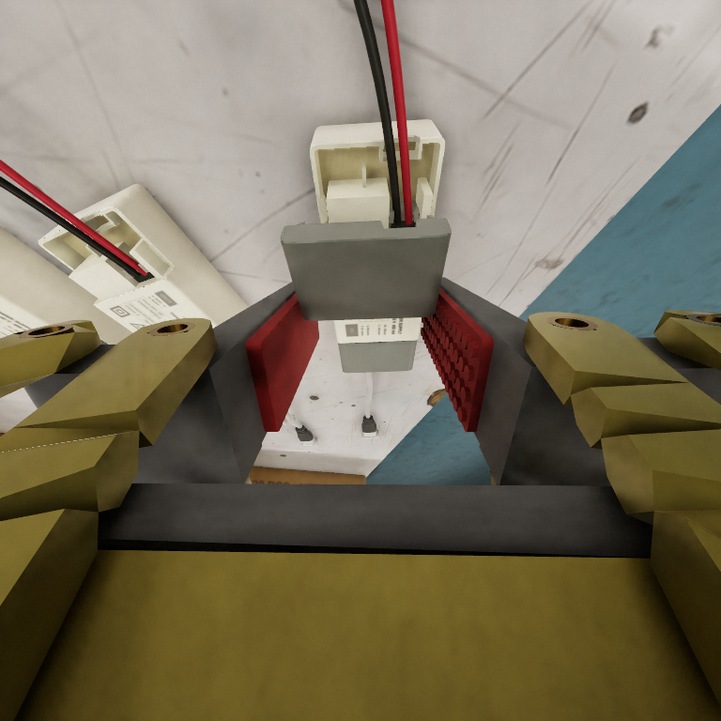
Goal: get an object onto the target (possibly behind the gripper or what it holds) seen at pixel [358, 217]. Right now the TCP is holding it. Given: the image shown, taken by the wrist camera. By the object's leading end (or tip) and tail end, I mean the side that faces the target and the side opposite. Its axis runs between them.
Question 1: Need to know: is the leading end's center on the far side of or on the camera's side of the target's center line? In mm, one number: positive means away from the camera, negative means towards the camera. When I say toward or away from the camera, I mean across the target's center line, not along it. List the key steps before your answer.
Leading end at (366, 253), target at (358, 217)
Gap along the axis ≈ 15.9 mm
Pushed straight on, it lands at (365, 226)
Its miss has a component of 9.6 px away from the camera
Scale that way ≈ 3.02 px/mm
Offset = 9.6 / 3.02 = 3.2 mm
So: 3.2

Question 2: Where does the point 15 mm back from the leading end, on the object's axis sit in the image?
(366, 283)

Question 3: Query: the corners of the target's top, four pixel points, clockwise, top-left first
(324, 198), (389, 194), (388, 234), (330, 238)

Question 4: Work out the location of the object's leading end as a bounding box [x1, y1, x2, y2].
[300, 212, 431, 285]

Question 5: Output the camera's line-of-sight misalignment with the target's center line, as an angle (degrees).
25 deg

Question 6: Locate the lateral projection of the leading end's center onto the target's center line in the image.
(358, 243)
